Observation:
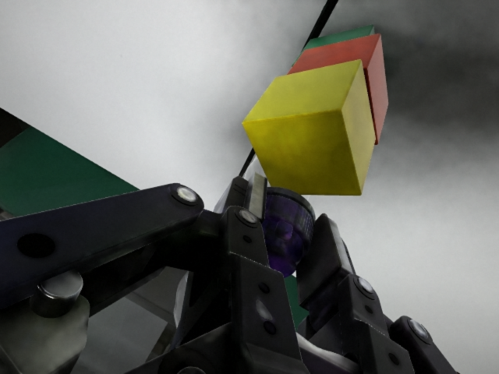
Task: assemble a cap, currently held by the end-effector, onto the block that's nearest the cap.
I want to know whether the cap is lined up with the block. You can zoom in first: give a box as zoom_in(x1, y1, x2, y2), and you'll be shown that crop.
zoom_in(160, 30, 380, 250)
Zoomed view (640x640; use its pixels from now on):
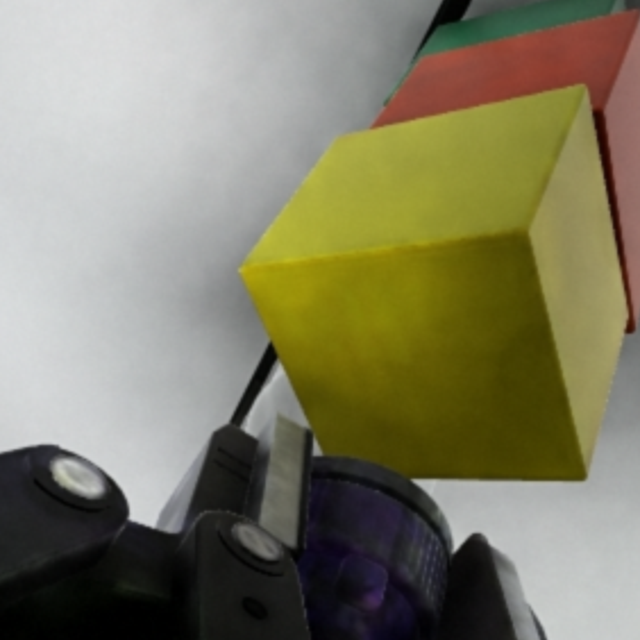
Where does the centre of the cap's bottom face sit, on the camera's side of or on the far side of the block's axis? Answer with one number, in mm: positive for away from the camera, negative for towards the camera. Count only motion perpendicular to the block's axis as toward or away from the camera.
6.1
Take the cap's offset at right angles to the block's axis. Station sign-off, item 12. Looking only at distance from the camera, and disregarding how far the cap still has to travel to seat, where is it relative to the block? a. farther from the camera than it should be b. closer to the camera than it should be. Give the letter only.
a
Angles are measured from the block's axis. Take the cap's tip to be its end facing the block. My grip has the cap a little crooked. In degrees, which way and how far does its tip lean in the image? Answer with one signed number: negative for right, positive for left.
6°
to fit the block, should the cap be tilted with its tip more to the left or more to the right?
right
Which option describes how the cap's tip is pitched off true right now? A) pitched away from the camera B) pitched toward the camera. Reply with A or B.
A
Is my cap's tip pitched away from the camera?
Yes.
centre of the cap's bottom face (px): [348, 532]
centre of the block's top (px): [412, 377]
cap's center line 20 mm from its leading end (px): [319, 634]
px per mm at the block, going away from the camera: 4.3
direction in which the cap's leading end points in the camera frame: [0.27, -0.65, 0.71]
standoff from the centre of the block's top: 30.7 mm
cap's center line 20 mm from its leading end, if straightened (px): [300, 636]
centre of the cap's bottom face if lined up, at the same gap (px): [351, 506]
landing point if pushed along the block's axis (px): [407, 403]
